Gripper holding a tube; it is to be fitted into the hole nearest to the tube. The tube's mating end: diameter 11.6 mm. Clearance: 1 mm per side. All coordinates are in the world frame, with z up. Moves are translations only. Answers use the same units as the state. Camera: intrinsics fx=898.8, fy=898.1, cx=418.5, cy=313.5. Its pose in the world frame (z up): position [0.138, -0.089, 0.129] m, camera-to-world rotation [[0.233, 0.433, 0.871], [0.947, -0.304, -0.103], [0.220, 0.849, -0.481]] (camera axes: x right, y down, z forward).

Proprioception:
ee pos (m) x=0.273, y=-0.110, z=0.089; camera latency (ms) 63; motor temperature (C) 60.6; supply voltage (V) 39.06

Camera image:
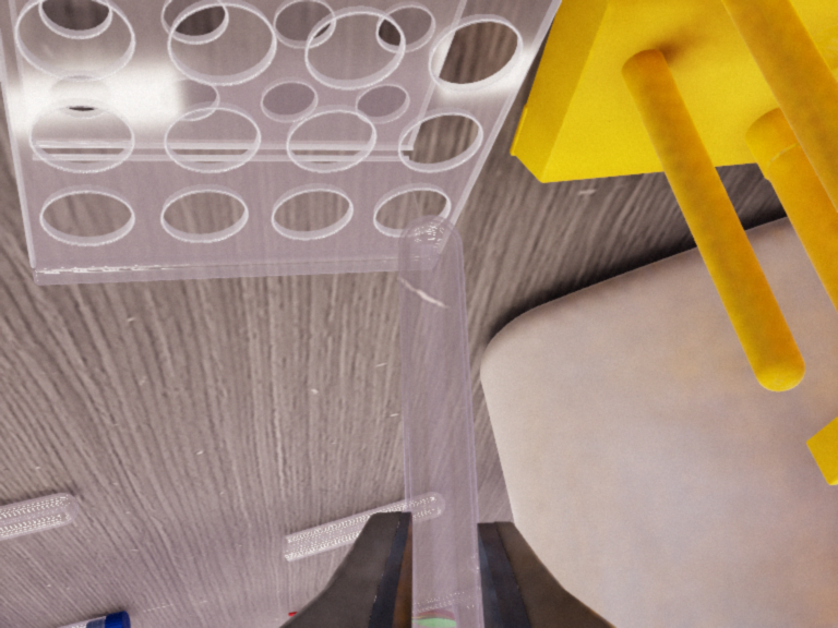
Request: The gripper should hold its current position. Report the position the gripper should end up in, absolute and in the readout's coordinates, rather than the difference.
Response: x=0.273, y=-0.110, z=0.089
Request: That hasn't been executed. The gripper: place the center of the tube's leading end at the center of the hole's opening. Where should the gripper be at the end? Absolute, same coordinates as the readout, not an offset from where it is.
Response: x=0.274, y=-0.113, z=0.086
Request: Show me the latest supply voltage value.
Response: 39.06 V
